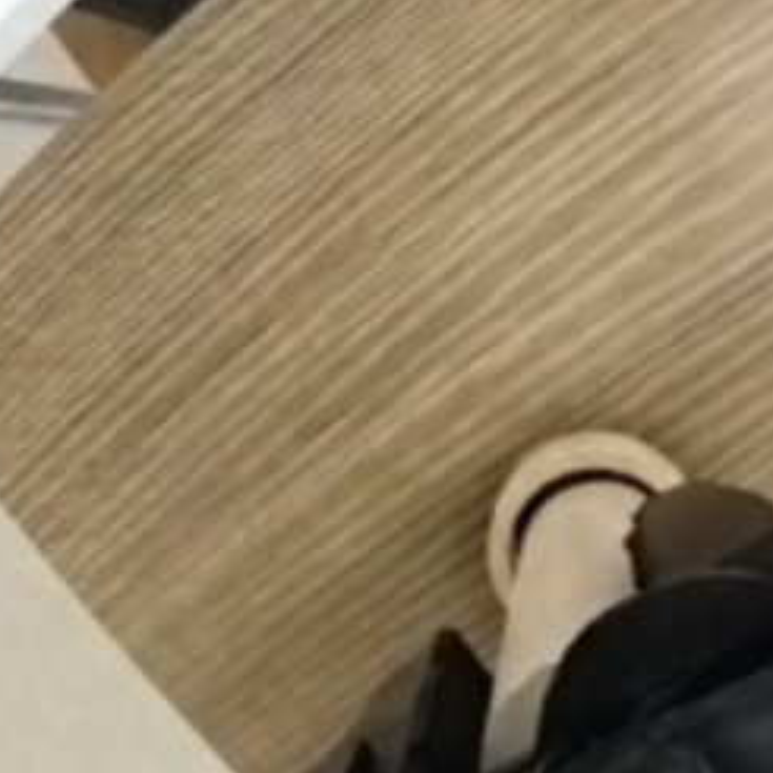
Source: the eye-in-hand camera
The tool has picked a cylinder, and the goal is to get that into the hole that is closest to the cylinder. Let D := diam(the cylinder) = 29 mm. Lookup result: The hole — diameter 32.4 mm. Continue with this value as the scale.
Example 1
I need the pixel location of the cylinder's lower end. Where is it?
(600, 558)
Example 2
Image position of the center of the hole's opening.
(596, 554)
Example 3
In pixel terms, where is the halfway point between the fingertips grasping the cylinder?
(584, 631)
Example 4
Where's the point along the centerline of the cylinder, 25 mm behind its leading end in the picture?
(602, 597)
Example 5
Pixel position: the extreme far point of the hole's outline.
(597, 636)
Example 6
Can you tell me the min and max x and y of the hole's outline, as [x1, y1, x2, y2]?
[508, 469, 683, 635]
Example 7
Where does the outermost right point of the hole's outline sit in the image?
(684, 553)
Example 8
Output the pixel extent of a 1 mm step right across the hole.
5.4
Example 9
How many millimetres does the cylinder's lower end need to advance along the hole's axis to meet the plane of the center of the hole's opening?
2 mm
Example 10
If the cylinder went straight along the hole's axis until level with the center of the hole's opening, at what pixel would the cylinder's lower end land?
(599, 555)
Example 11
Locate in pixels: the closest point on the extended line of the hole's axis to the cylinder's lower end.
(596, 557)
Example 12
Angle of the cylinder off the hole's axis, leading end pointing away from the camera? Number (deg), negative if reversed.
3.5
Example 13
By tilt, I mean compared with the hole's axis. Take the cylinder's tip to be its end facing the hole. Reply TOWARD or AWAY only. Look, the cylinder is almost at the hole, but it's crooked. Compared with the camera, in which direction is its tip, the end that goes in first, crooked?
AWAY
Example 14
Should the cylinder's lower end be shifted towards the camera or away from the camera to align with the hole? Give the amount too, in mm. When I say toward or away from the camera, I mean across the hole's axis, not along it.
0 mm
